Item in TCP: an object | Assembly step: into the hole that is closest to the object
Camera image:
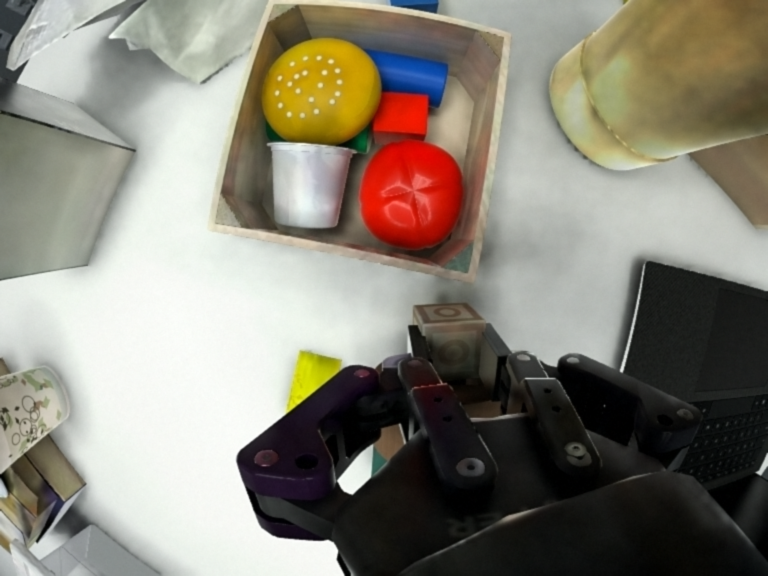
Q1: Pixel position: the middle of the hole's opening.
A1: (443, 372)

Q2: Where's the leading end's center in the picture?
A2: (445, 367)

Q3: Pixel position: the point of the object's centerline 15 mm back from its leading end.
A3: (446, 339)

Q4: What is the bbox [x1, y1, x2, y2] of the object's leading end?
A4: [412, 352, 481, 383]

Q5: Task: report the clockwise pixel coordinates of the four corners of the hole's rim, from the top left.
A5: (412, 362), (467, 363), (478, 384), (414, 384)

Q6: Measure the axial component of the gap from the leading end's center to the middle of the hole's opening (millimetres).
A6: 3.2

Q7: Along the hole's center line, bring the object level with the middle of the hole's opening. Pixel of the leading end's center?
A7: (444, 373)

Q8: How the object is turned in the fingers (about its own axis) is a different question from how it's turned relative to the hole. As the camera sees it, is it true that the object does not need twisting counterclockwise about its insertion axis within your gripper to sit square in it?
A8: Yes

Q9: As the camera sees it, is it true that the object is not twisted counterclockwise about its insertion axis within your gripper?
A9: No

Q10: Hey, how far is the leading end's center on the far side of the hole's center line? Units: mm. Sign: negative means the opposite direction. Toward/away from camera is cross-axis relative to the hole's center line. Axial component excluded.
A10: -0.2

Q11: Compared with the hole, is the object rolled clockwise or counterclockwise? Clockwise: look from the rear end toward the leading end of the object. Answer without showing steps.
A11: counterclockwise

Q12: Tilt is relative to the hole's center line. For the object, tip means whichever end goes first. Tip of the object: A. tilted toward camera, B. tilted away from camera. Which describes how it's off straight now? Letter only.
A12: B

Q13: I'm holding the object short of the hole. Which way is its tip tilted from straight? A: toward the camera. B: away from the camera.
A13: B

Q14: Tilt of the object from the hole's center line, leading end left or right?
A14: right

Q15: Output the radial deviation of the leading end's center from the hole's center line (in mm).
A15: 0.6
